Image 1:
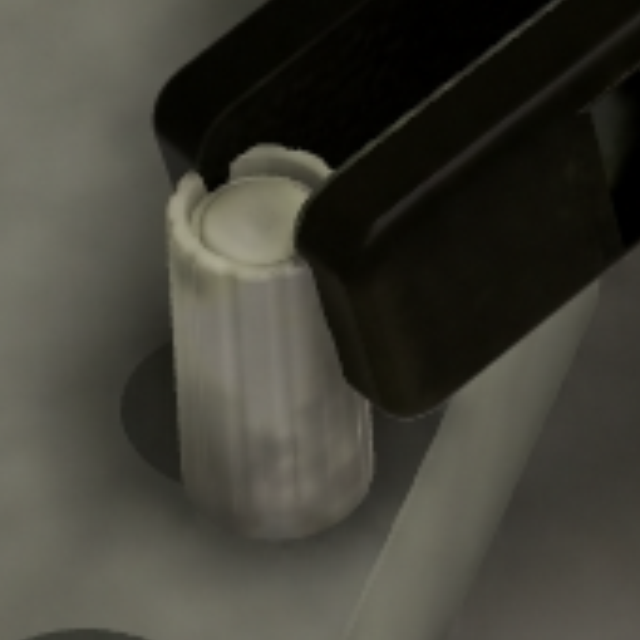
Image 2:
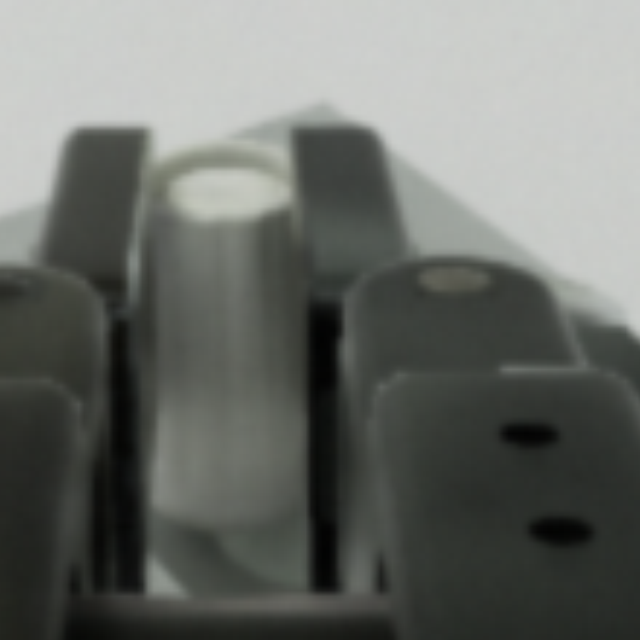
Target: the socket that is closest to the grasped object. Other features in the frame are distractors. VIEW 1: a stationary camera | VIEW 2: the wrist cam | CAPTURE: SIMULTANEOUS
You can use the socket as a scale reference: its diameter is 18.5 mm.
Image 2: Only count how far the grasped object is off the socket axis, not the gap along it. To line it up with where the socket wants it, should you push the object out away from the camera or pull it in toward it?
Pull in

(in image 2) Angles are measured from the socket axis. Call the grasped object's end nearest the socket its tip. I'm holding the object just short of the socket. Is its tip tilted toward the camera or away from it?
Toward the camera.

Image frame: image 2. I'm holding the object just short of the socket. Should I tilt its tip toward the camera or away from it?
Away from the camera.

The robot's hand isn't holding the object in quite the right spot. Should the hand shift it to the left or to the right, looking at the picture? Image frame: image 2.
It should shift it to the right.
